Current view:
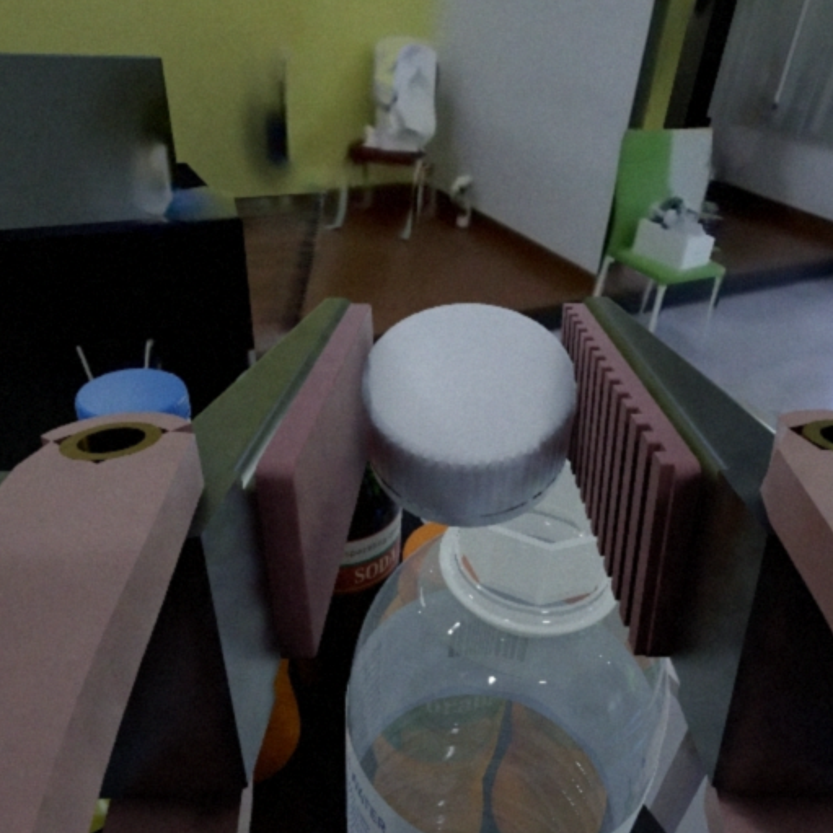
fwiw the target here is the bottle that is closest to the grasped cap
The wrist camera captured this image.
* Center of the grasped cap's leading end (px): x=467, y=441
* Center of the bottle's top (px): x=543, y=496
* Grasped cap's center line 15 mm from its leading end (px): x=468, y=374
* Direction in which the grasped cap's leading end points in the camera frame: [0.01, 0.57, 0.82]
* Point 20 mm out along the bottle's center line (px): x=566, y=385
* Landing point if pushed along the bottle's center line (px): x=462, y=483
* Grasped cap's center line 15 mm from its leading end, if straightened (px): x=477, y=352
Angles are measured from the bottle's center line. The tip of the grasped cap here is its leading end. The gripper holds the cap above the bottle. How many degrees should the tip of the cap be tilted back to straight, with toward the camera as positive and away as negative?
+20°
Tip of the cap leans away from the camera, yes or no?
Yes
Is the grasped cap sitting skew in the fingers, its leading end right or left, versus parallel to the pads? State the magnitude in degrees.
0°
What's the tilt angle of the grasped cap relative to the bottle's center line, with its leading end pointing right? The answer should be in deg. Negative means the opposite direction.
+2
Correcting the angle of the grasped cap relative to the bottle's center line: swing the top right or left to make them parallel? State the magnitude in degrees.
Right, 2°
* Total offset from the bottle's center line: 13.0 mm
